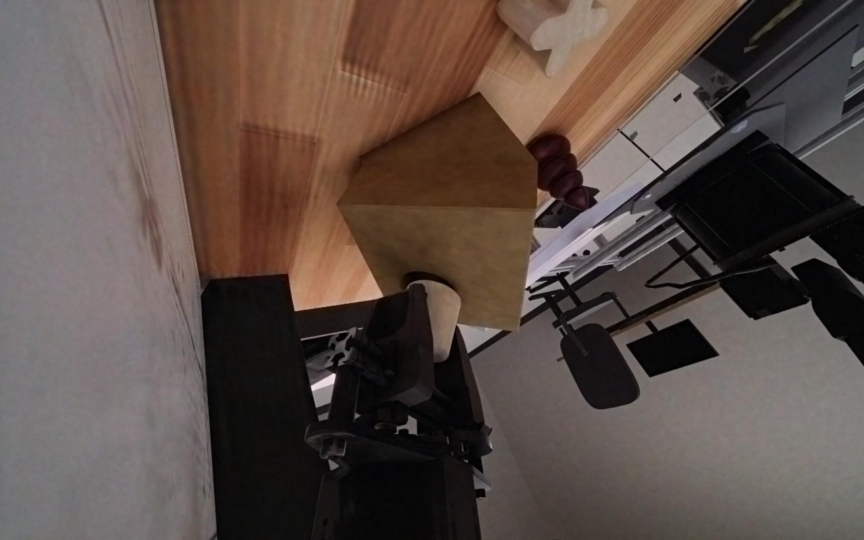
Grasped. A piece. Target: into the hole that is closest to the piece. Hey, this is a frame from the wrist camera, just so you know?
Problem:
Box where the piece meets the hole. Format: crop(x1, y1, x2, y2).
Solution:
crop(400, 230, 540, 370)
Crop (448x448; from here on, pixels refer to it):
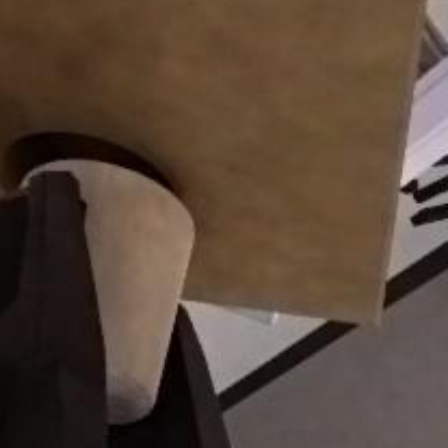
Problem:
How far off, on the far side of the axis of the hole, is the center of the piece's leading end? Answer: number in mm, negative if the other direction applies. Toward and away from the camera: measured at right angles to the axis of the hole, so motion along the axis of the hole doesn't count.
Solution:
-2
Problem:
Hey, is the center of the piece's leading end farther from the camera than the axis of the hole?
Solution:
no
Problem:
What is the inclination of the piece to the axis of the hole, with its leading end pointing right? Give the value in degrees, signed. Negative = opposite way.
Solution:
1.3
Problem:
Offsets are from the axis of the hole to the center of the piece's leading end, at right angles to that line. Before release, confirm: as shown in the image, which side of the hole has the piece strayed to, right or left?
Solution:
Right
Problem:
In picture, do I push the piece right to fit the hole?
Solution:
No
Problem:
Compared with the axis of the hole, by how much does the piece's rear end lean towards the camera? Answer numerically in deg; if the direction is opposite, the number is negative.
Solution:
-2.0
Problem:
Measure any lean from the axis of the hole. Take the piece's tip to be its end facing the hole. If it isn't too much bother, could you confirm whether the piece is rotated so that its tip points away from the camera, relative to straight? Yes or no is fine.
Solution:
No
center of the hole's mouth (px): (85, 190)
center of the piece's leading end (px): (107, 210)
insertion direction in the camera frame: [0.24, -0.77, 0.59]
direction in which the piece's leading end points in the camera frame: [0.26, -0.78, 0.57]
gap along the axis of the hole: 4 mm
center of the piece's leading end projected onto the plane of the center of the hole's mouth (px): (112, 192)
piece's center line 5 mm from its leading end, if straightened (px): (100, 236)
